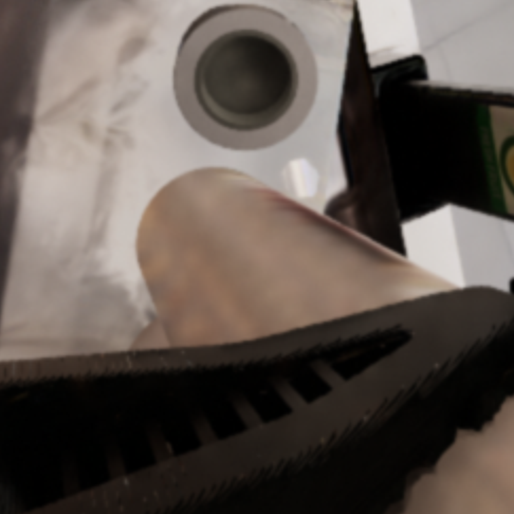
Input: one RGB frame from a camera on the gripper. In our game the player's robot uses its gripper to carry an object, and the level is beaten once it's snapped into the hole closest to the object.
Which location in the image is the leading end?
(210, 238)
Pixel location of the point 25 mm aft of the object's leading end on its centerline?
(221, 251)
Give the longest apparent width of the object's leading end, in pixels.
151
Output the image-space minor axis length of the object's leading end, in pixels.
138
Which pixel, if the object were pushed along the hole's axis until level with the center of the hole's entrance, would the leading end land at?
(224, 116)
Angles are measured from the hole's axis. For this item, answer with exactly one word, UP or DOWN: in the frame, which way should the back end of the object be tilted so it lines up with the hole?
DOWN
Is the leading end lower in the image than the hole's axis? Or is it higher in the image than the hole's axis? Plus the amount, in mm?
22.4 mm lower
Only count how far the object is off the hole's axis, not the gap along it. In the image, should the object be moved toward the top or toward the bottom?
Top
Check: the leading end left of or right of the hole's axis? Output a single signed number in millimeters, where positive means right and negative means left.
-13.7
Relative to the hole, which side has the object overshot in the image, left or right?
Left
